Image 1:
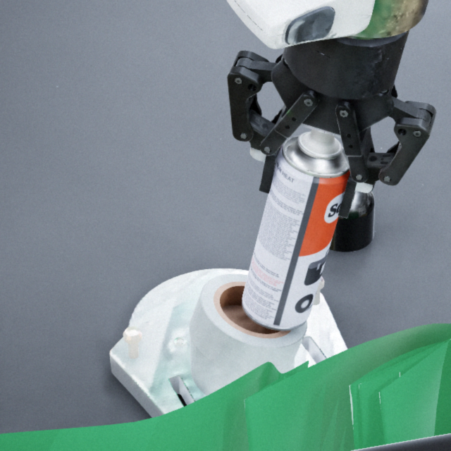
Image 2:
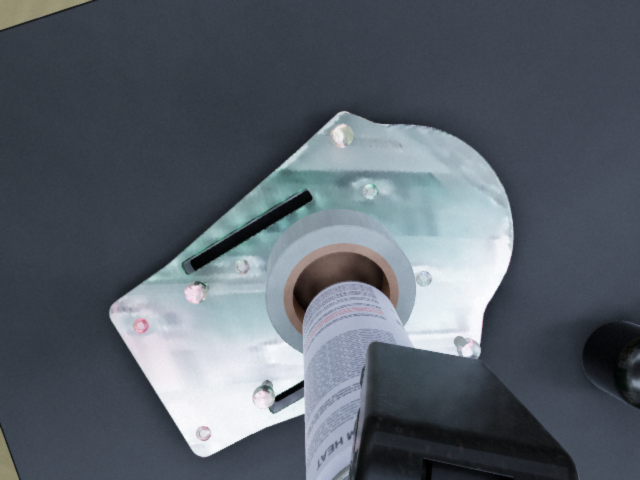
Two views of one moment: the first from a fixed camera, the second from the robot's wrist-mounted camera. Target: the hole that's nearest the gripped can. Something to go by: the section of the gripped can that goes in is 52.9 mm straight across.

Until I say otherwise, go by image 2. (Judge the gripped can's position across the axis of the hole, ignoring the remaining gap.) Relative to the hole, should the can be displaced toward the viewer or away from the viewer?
Toward the viewer
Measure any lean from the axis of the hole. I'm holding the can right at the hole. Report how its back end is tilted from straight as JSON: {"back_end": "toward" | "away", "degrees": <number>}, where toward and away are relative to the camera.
{"back_end": "toward", "degrees": 6.7}
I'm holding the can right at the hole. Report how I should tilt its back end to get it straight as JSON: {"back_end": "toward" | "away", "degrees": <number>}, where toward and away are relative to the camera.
{"back_end": "away", "degrees": 6.7}
